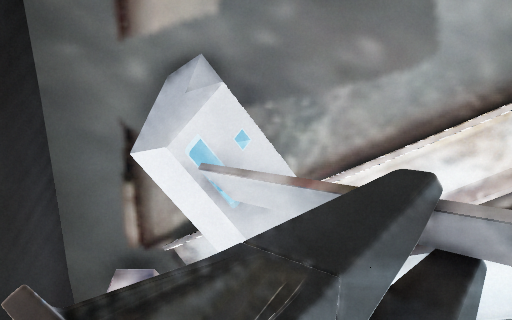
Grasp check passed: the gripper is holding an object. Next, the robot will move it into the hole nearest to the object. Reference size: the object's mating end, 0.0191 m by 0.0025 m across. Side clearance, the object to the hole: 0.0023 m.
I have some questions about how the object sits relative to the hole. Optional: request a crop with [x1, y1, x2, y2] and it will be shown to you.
[140, 60, 370, 290]
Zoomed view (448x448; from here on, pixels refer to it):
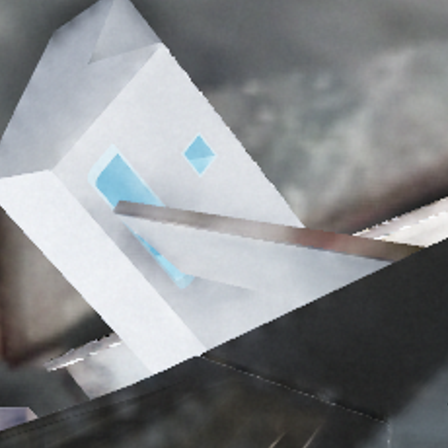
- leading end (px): (149, 237)
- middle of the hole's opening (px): (148, 219)
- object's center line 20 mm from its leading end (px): (220, 252)
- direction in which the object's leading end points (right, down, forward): [-0.59, -0.08, 0.80]
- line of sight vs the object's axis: 33.3°
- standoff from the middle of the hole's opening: 1.1 mm
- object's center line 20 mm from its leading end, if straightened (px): (225, 230)
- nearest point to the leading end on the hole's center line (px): (152, 218)
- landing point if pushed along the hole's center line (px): (145, 237)
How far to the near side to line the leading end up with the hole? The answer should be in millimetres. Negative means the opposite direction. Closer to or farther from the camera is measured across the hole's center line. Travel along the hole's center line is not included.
-1.1
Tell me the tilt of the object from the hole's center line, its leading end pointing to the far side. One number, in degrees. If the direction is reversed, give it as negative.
3.4
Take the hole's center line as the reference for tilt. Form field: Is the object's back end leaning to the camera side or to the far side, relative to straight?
The back end leans 3.4° to the camera side.
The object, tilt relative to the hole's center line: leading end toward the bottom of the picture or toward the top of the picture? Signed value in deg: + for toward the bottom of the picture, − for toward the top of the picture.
-9.1
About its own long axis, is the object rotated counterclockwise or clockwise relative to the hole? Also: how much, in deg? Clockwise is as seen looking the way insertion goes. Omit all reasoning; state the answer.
counterclockwise, 10.9°
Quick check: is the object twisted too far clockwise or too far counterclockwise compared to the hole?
counterclockwise
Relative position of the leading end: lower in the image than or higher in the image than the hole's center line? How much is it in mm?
lower, 3.1 mm
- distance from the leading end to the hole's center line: 3.3 mm
